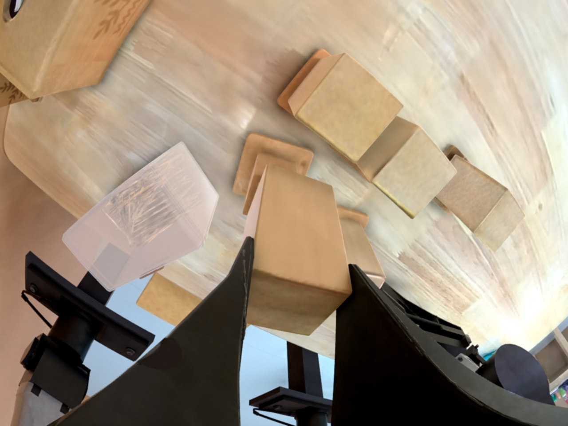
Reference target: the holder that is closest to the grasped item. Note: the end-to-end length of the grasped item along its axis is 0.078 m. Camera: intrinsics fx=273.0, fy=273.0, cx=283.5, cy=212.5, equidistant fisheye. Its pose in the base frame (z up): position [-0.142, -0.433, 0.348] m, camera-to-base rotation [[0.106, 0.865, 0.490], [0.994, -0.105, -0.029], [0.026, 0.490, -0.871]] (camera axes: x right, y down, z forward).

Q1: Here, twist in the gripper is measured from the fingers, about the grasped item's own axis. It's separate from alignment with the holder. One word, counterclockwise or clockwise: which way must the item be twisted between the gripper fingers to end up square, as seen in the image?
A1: counterclockwise
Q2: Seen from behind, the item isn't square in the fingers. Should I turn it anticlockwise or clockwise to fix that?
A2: anticlockwise
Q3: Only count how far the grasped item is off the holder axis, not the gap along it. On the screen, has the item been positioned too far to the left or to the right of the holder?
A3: It has been positioned too far to the right.
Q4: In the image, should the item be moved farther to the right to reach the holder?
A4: No
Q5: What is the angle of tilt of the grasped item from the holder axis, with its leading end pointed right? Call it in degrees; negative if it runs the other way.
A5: 3.1
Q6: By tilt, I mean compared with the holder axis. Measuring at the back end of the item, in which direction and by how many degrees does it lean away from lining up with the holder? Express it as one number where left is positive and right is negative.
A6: +3.1°
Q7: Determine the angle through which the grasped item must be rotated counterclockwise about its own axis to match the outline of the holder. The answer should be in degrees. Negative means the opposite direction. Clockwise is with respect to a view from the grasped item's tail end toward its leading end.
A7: 2.6
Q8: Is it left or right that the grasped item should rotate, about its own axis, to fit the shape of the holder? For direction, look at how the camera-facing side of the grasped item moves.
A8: Left
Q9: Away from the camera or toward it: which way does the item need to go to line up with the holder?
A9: away
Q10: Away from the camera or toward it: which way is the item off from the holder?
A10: toward
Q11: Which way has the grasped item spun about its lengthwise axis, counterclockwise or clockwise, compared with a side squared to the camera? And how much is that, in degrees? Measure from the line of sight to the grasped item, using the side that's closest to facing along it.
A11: Clockwise, 20.0°
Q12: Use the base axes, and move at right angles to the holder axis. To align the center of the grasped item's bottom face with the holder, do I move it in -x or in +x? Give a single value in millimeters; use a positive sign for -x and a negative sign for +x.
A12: -1.9
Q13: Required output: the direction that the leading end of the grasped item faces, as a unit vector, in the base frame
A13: [-0.15, 0.07, -0.99]
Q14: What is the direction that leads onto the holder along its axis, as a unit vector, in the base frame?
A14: [0.00, 0.00, -1.00]
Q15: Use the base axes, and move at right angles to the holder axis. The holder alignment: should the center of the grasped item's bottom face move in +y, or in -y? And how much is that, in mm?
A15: -y, 11.4 mm
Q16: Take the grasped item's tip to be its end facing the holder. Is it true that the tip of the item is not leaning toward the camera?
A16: No
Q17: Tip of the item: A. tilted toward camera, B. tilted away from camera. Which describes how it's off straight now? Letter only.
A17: A
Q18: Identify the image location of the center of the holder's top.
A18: (270, 201)
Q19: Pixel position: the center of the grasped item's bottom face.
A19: (288, 201)
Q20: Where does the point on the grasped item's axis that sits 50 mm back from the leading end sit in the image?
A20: (286, 261)
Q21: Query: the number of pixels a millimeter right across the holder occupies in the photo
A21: 1.5
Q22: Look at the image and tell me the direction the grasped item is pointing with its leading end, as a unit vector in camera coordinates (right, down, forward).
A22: [0.03, -0.62, 0.79]
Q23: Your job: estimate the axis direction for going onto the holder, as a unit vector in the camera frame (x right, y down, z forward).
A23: [-0.03, -0.49, 0.87]
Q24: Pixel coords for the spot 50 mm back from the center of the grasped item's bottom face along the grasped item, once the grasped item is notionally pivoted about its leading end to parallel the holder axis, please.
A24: (292, 249)
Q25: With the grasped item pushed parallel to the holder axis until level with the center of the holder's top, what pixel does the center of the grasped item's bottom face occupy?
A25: (287, 196)
